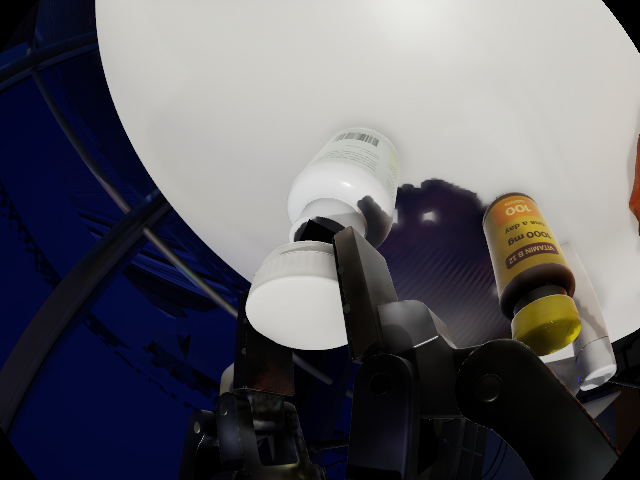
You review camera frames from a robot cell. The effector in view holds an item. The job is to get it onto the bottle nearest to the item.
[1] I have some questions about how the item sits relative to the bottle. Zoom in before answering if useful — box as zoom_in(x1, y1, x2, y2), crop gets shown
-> zoom_in(190, 140, 410, 360)
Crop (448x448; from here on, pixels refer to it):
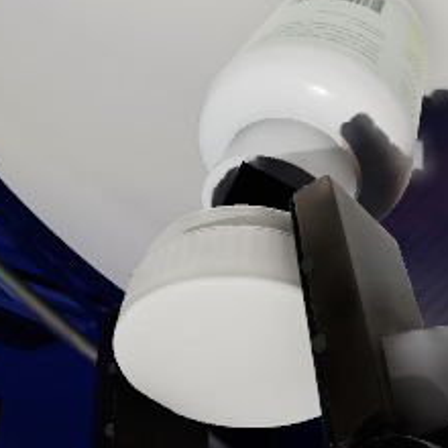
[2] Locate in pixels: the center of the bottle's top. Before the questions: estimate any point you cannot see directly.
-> (270, 216)
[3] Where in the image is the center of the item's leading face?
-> (246, 288)
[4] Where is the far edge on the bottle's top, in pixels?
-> (251, 259)
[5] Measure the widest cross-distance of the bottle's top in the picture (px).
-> 147
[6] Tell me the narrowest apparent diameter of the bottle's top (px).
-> 103
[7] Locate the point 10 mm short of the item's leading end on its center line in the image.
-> (243, 334)
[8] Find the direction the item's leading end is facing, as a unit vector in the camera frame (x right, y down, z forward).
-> [0.03, -0.61, 0.79]
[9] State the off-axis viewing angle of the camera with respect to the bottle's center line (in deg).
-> 46
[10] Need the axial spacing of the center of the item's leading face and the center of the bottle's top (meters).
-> 0.0252
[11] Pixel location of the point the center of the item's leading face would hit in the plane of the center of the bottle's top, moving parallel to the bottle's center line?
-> (288, 196)
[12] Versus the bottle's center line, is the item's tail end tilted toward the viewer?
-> yes
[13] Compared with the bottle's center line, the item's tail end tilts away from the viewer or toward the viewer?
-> toward
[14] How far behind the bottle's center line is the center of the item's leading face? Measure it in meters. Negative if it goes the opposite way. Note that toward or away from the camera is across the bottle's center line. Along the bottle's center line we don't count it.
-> -0.0074
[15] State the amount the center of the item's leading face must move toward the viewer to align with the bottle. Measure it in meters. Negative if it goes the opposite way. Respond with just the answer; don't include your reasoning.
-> -0.0074
